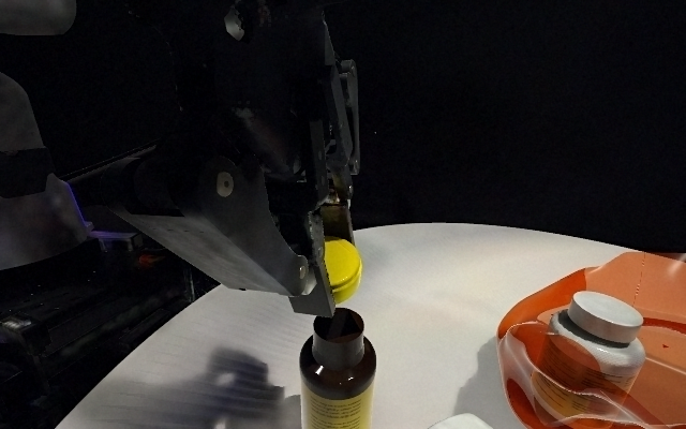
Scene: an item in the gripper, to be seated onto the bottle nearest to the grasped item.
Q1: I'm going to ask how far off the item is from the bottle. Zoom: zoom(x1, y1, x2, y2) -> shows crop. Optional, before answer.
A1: zoom(230, 190, 400, 360)
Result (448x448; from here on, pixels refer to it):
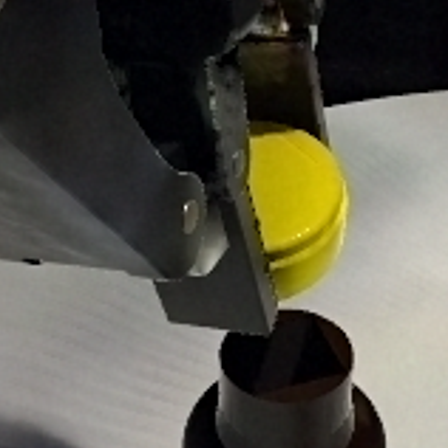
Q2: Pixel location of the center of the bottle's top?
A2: (286, 351)
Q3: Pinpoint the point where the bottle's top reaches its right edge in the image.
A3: (354, 351)
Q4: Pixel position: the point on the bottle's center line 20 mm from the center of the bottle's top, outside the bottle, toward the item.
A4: (288, 280)
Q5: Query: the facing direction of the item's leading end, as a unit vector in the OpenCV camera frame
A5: [0.00, 0.81, 0.58]
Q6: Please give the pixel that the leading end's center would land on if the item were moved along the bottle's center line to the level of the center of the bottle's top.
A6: (250, 355)
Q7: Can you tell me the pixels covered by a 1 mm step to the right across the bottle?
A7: 4.3
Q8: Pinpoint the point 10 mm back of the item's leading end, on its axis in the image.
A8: (249, 195)
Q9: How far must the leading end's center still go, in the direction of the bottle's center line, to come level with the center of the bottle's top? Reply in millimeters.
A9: 34.2 mm
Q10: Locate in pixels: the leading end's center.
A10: (251, 228)
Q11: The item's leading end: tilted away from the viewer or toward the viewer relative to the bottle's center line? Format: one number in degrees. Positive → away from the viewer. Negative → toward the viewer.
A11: +15
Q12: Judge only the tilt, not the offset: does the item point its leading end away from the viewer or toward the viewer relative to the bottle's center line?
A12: Away
